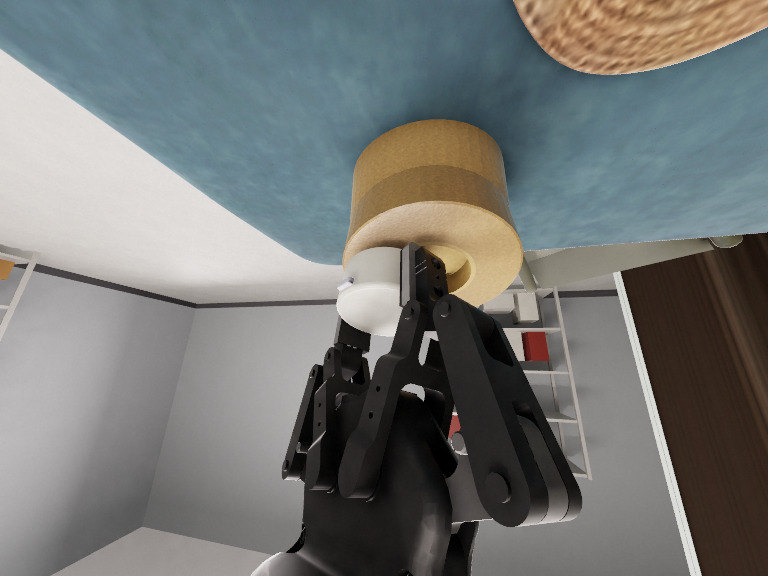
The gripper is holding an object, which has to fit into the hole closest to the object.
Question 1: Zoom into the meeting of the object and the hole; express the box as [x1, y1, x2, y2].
[240, 170, 540, 470]
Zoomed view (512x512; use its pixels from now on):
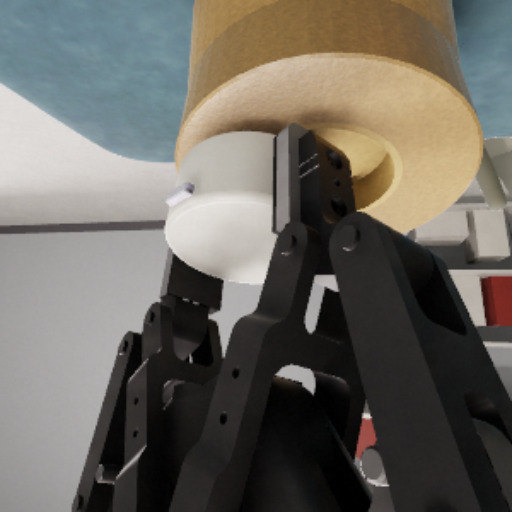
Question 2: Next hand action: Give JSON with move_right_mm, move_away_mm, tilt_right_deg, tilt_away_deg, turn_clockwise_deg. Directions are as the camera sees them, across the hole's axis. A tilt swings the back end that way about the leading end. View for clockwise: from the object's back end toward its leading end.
{"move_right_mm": 25.4, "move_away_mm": 9.4, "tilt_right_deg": 2, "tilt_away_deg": 2, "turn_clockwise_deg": 0}
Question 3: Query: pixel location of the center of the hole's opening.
[320, 179]
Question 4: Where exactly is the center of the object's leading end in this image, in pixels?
[253, 185]
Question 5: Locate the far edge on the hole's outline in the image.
[316, 217]
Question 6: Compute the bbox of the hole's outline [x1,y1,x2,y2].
[250, 128, 394, 217]
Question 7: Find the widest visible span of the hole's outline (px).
144 px
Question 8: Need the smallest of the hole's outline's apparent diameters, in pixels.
89 px
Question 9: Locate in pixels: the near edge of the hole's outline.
[326, 128]
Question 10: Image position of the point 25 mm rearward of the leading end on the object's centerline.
[246, 243]
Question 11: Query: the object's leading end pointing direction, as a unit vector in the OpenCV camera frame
[0.10, -0.79, 0.60]
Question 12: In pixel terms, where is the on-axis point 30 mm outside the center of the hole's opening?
[323, 246]
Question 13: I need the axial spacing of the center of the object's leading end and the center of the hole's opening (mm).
11 mm
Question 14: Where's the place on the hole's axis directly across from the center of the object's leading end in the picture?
[321, 201]
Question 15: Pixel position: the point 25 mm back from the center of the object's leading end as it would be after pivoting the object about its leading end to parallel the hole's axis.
[248, 245]
